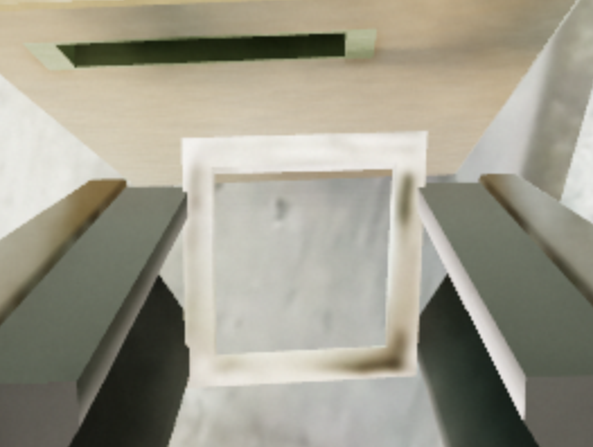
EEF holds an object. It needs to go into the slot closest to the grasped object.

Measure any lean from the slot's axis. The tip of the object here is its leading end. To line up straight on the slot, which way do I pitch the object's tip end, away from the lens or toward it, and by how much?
Away from the lens, 2°

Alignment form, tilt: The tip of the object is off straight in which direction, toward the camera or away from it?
The tip is off straight by 2° toward the camera.

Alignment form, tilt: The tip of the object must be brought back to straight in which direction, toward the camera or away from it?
The tip must be brought back 2° away from the camera.

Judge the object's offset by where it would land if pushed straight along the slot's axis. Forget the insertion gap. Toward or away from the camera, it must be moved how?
Toward the camera

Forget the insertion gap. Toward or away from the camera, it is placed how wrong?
Too far away from the camera

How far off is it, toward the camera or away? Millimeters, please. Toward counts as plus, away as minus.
-2.5 mm

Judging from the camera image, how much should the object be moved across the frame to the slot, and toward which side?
11.1 mm toward the left

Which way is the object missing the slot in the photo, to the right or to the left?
It's missing it to the right.

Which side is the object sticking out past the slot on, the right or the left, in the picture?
right
